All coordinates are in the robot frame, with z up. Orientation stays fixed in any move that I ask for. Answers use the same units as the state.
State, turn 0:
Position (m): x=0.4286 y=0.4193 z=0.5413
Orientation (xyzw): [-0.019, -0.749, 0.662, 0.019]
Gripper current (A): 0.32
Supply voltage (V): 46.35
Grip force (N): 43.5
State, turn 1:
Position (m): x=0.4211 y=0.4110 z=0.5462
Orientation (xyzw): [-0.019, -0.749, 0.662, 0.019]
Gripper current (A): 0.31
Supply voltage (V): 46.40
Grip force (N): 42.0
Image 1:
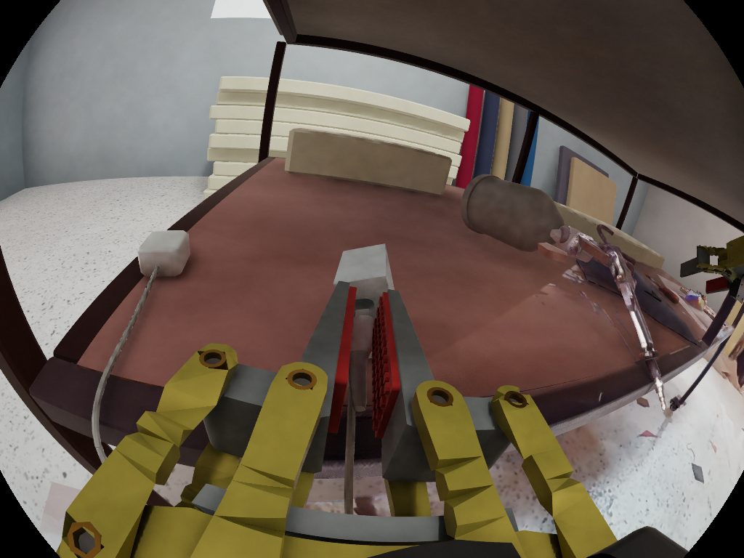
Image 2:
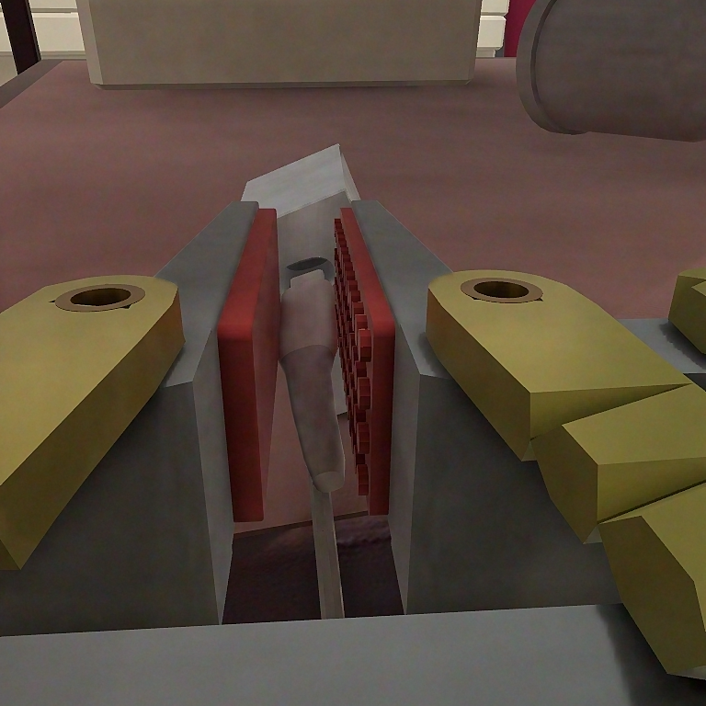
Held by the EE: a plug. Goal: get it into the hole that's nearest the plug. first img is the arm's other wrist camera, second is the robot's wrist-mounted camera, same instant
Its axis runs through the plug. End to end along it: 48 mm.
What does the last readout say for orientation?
[-0.019, -0.749, 0.662, 0.019]
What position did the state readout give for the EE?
x=0.4211 y=0.4110 z=0.5462
